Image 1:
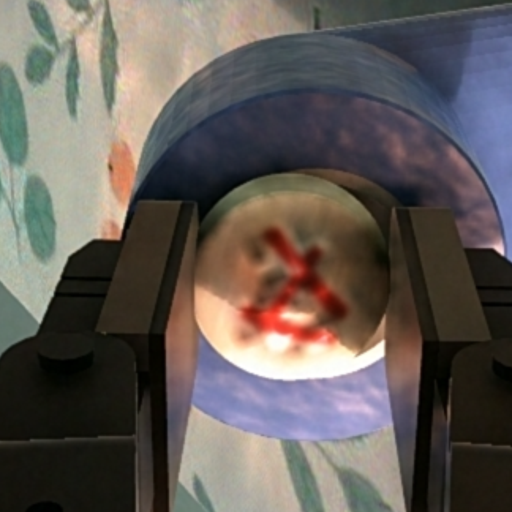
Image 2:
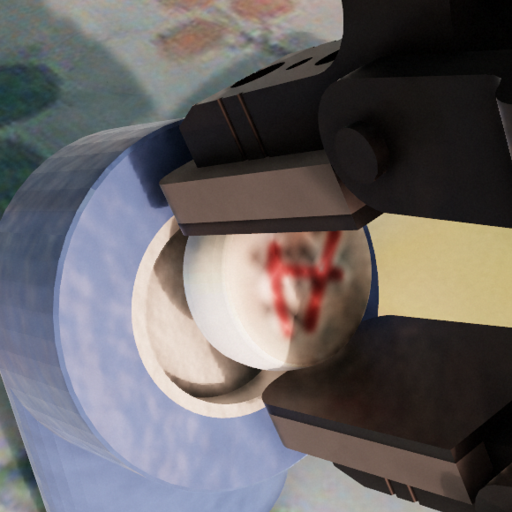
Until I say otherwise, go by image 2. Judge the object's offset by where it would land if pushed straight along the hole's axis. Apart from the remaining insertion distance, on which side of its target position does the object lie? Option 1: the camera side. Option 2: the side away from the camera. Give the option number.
2
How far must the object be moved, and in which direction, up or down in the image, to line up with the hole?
4.7 mm down
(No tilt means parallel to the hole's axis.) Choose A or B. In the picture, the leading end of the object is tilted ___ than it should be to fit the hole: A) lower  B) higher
A
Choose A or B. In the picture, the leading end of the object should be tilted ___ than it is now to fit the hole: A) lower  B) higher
B
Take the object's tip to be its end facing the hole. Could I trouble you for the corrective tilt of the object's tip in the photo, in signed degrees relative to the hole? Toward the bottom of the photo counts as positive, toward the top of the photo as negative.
-4°
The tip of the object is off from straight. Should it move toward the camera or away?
away
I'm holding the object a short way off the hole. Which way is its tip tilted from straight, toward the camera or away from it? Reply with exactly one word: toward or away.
toward
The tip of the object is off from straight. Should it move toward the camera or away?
away
